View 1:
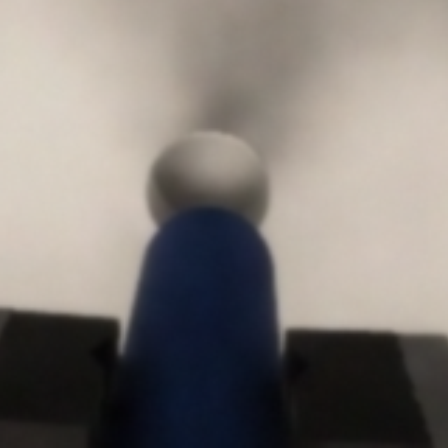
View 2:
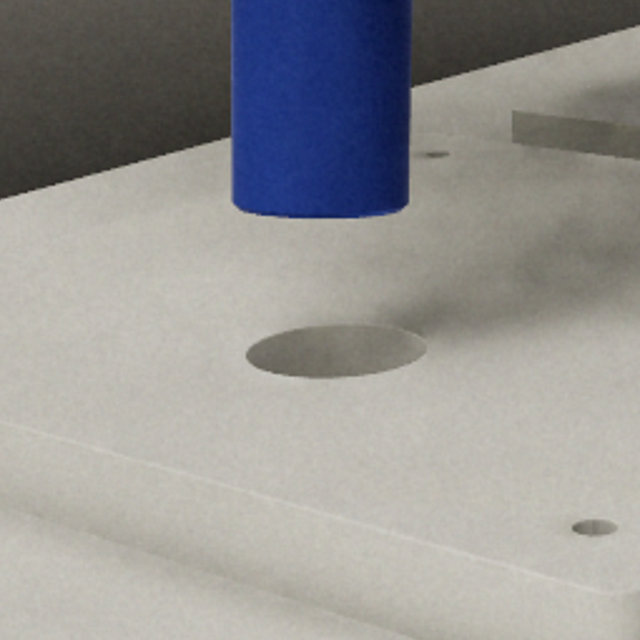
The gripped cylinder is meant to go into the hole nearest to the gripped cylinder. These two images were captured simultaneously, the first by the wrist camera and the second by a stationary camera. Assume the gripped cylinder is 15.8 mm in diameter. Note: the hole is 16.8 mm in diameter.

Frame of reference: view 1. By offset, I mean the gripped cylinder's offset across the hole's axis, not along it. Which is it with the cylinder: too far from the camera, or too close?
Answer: Too far from the camera, 2.1 mm.

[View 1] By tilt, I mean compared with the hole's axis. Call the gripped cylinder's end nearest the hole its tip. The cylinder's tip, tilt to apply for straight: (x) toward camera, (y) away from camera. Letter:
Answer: x
